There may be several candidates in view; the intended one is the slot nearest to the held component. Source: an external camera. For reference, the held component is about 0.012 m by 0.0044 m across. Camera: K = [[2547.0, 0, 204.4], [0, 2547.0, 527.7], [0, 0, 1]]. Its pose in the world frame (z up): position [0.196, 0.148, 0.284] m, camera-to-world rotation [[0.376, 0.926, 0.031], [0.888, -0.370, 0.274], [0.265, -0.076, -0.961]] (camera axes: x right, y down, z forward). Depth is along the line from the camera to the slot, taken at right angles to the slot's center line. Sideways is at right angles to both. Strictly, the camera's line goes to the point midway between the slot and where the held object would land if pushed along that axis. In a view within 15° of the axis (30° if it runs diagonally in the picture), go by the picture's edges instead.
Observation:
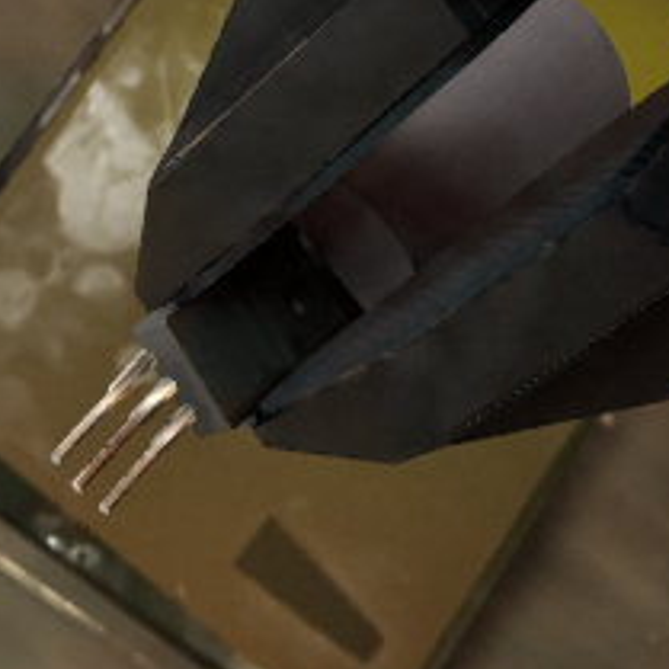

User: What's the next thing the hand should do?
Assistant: Roll the held component 13° anticlockwise, as seen from its back end. Then slide it straight in.

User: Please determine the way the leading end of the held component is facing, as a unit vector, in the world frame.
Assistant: [-0.29, 0.89, -0.35]

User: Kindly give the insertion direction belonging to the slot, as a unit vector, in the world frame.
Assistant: [-0.30, 0.88, -0.36]

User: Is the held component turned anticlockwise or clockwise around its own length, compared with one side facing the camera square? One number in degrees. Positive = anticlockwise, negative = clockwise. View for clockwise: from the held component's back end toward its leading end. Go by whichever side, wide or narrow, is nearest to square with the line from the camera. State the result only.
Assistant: -18

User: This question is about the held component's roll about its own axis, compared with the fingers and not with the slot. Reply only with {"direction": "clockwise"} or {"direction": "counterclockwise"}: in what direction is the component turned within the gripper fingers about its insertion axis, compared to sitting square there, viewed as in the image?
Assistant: {"direction": "clockwise"}

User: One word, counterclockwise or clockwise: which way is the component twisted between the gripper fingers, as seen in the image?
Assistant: clockwise

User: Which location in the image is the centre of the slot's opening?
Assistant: (311, 276)

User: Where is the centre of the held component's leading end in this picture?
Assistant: (303, 279)

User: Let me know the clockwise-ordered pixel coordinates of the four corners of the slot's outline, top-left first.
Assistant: (248, 230), (279, 207), (374, 322), (342, 343)

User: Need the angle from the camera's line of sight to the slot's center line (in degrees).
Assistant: 49°

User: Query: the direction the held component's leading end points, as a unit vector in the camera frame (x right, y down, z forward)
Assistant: [0.58, -0.57, 0.57]

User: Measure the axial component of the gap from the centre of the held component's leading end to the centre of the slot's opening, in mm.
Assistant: 0.7 mm

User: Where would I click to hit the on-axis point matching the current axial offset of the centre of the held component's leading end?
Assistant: (306, 280)

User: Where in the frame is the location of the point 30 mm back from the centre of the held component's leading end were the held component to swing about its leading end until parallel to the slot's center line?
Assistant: (91, 478)

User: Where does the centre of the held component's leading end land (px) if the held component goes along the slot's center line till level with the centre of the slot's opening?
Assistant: (308, 274)
